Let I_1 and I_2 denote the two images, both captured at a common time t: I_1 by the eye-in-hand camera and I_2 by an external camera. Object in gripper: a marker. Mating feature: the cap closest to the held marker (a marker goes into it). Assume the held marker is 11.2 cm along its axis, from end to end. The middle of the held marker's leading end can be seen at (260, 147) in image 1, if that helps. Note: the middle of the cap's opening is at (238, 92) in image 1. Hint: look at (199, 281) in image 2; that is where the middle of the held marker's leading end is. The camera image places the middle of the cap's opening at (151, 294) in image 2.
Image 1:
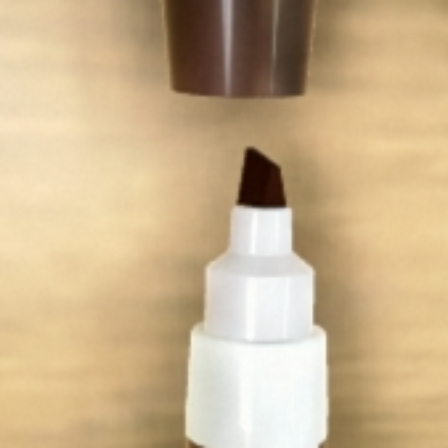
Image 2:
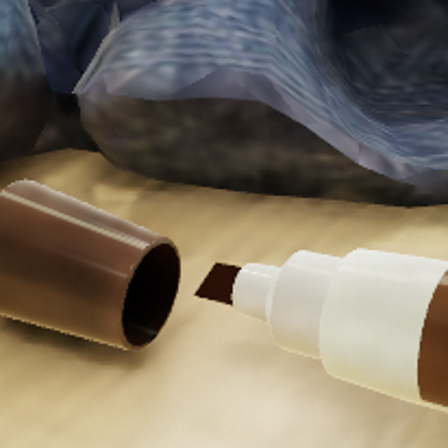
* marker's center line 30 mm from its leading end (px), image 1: (254, 405)
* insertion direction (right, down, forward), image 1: [0.03, -0.94, -0.35]
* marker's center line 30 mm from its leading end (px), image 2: (419, 333)
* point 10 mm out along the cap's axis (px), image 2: (218, 317)
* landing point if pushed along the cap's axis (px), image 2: (161, 269)
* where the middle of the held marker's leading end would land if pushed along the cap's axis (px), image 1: (261, 95)
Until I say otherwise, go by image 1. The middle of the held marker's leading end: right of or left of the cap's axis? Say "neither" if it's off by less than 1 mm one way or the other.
right
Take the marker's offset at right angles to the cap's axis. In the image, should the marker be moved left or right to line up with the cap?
Left
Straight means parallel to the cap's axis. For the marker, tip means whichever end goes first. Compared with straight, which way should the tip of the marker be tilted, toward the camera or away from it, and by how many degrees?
Toward the camera, 5.9°
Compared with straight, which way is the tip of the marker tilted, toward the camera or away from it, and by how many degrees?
Away from the camera, 5.9°
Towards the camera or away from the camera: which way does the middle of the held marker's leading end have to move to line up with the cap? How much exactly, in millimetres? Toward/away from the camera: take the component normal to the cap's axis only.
away, 3 mm
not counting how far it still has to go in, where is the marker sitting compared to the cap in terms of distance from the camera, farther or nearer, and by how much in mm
nearer, 3 mm
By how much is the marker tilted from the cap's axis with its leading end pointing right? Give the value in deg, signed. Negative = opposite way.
0.3
